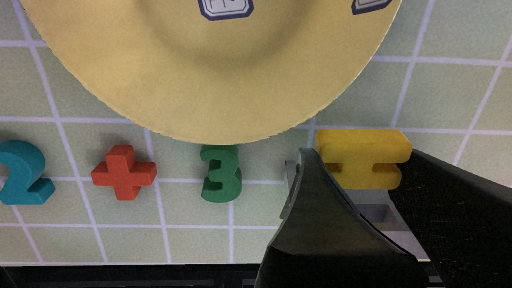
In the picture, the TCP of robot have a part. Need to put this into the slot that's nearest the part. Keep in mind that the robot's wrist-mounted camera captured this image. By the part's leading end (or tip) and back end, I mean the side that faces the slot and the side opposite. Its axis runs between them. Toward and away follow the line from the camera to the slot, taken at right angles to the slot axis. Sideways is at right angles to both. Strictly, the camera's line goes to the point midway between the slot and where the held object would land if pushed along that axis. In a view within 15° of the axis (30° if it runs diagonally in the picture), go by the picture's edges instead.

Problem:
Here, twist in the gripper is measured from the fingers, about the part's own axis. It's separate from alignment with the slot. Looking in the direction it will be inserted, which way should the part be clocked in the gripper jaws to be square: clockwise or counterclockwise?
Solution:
Counterclockwise
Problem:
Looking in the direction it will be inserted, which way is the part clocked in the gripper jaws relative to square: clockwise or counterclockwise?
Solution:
Clockwise
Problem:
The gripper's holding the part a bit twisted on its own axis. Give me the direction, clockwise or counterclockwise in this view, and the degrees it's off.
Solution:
Clockwise, 3°
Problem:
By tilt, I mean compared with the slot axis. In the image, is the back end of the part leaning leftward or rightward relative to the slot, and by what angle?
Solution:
Rightward, 3°
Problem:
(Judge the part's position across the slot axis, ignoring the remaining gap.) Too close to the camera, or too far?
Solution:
Too close.
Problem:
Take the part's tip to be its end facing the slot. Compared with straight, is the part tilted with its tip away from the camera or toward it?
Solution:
It's tilted with its tip away from the camera.
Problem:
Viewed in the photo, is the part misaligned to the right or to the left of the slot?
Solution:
Left
